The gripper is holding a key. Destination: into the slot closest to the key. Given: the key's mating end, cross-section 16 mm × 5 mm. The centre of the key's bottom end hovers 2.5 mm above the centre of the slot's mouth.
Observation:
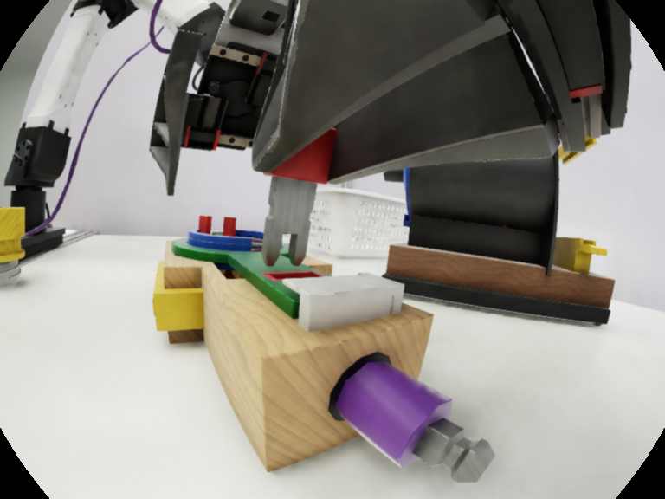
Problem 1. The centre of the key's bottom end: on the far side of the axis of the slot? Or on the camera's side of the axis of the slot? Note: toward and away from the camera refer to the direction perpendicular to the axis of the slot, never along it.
far side

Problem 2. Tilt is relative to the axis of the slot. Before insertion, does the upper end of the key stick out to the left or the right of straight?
right

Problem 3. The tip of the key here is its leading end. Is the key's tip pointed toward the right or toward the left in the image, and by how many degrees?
Toward the left, 3°

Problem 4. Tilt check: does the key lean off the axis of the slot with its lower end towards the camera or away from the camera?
away

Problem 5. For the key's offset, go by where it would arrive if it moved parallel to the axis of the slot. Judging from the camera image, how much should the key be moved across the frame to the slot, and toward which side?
5.2 mm toward the right

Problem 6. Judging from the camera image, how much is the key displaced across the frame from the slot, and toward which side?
5.2 mm toward the left

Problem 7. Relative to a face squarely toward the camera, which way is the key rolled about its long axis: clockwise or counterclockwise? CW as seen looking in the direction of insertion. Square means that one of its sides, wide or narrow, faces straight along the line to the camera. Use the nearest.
counterclockwise
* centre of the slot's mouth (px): (296,275)
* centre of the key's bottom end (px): (282,265)
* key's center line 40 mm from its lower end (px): (299,155)
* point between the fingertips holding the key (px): (296,138)
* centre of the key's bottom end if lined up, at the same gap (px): (296,268)
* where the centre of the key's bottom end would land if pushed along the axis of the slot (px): (282,272)
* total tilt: 7°
